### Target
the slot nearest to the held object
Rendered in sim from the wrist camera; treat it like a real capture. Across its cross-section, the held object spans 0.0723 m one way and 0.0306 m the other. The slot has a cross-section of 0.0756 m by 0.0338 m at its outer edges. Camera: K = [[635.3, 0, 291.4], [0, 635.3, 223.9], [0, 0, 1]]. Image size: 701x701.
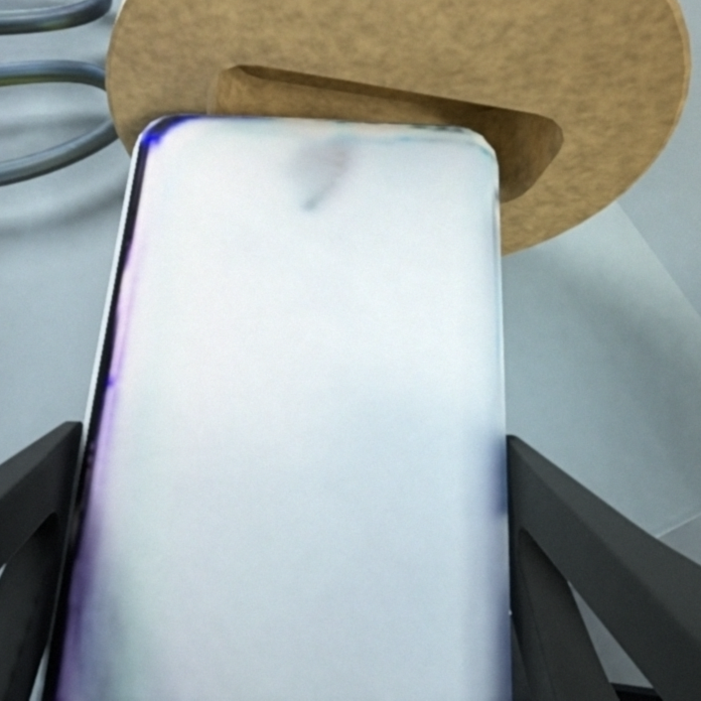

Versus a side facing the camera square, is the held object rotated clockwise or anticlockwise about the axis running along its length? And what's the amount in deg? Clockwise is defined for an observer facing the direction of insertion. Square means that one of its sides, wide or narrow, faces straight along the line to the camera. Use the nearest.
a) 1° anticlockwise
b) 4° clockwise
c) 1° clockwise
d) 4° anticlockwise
d

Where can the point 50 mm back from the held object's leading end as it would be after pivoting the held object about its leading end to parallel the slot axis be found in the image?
(296, 361)

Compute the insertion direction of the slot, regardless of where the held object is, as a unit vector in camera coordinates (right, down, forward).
[0.09, -0.84, 0.54]

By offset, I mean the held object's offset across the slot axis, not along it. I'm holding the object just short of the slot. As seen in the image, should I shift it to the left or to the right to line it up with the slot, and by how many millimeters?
To the right, 13 mm

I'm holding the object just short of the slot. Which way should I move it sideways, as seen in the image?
Right.

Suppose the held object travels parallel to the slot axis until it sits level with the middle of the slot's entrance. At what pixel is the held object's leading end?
(317, 129)

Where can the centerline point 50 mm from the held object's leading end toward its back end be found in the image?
(298, 377)

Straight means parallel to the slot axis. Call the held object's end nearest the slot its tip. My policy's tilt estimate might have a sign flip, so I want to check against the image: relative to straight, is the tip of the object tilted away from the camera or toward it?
The tip is tilted toward the camera.

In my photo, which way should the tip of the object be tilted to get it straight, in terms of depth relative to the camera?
Away from the camera

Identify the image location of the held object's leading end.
(316, 137)

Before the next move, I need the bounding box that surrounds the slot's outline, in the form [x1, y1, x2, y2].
[206, 66, 563, 204]

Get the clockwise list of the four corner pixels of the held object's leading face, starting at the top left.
(158, 107), (478, 118), (459, 165), (182, 153)

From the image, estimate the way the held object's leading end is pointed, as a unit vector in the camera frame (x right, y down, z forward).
[0.08, -0.94, 0.33]

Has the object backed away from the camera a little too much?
No

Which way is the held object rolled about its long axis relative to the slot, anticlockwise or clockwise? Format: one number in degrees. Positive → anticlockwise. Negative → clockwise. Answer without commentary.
+11

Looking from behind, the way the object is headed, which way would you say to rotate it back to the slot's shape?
Clockwise.

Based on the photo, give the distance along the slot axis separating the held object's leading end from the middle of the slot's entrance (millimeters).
2 mm

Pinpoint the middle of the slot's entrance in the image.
(379, 143)

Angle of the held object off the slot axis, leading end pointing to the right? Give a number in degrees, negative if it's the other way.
0

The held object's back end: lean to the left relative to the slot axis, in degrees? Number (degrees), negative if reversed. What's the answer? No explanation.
0
